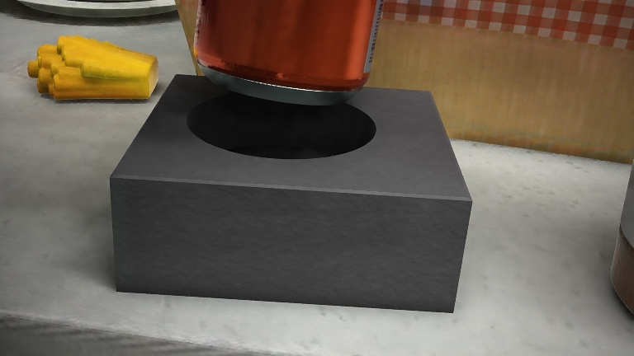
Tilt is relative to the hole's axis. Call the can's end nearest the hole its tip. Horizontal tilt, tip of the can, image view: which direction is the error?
Left

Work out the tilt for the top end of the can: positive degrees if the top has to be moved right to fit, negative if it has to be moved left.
-6°

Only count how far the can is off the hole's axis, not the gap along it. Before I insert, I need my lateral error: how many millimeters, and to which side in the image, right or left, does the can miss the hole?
2.1 mm, left

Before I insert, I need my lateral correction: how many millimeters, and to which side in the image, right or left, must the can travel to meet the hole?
2.1 mm, right

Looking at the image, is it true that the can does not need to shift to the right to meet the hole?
No

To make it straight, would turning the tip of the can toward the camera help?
No

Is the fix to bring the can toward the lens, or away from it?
Toward the lens, 17.2 mm.

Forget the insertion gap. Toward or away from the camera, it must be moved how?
Toward the camera
